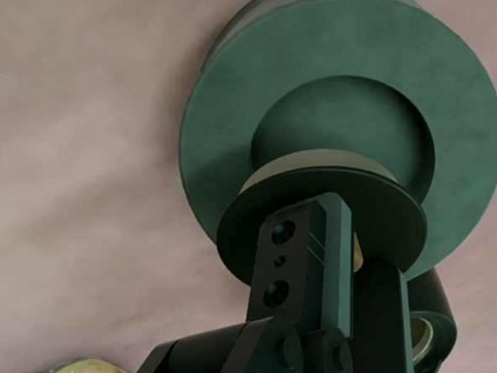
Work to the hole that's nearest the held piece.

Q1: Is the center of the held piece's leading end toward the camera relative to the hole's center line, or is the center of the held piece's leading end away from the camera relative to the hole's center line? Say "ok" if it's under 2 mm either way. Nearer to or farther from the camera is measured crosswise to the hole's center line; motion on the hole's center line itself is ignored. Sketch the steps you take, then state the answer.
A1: Leading end at [319, 210], hole at [341, 169]
Gap along the axis ≈ 17.6 mm
Pushed straight in, it lands at [318, 184]
Its miss has a component of 12.7 px away from the camera
Scale that way ≈ 2.76 px/mm
Offset = 12.7 / 2.76 = 4.6 mm
Answer: away
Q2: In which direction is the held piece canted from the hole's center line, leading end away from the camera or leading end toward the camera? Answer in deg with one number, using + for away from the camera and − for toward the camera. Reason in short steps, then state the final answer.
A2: If it were straight, the held piece would be seen about 29° from end-on
It's seen about 48° from end-on
Its back end leans 48 - 29 = 19° away from the camera, so its leading end points toward the camera
Answer: -19
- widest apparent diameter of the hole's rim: 188 px
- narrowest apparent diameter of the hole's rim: 171 px
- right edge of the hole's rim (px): [435, 159]
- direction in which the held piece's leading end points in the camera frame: [-0.05, -0.77, 0.64]
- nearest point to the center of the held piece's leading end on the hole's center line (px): [345, 194]
